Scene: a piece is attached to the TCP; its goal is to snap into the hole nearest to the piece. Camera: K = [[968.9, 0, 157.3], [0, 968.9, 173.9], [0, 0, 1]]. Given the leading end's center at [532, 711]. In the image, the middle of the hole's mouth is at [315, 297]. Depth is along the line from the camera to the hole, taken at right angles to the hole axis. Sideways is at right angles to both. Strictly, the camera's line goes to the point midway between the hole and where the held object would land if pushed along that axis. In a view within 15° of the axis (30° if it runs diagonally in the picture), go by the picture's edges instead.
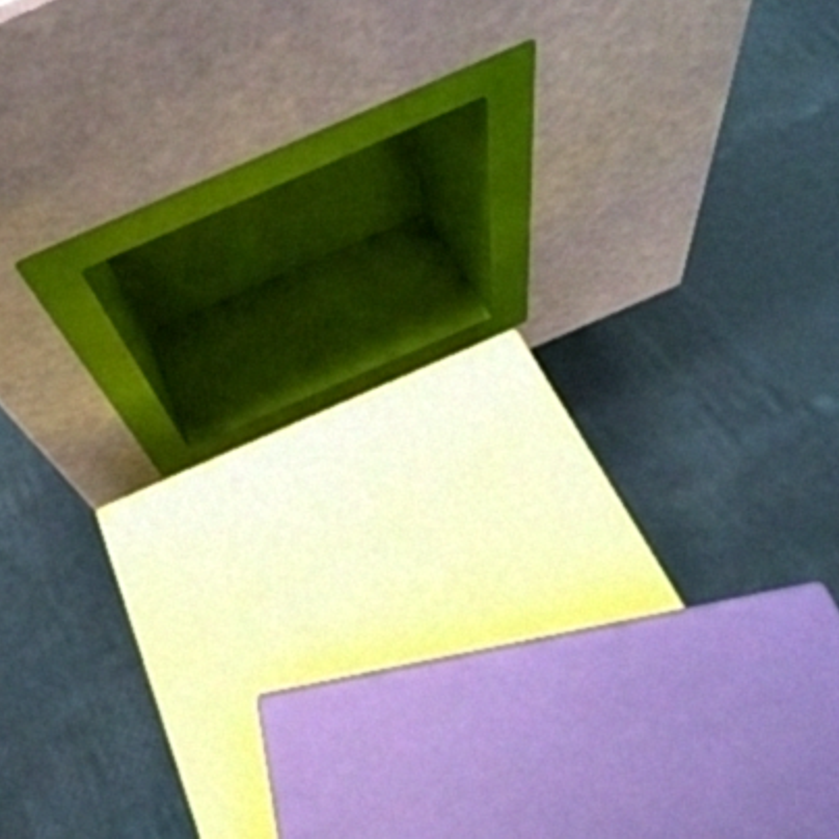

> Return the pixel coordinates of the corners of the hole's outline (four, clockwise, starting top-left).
[79, 270], [486, 94], [492, 317], [188, 448]
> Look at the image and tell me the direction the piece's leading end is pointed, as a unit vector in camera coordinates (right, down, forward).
[-0.10, -0.71, 0.70]
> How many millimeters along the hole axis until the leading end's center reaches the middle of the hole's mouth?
57.2 mm
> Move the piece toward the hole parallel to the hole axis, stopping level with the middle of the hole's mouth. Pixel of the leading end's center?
[316, 297]
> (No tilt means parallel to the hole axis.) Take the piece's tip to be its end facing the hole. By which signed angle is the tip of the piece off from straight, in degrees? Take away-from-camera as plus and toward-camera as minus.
+5°
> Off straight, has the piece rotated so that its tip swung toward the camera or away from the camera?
Away from the camera
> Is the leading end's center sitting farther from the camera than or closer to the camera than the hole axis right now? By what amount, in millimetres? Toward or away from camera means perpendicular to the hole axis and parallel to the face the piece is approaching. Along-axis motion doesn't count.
0.2 mm farther
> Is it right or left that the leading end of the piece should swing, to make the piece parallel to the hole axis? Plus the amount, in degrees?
10° left
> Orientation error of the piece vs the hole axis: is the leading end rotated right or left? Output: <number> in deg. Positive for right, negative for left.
10
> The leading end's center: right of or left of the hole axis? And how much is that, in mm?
0.1 mm right
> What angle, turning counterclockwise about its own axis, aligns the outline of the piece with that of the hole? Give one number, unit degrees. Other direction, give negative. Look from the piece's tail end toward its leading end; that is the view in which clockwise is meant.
-1
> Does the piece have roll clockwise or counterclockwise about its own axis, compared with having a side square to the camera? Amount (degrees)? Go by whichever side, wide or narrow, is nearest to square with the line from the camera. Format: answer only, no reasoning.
4° clockwise
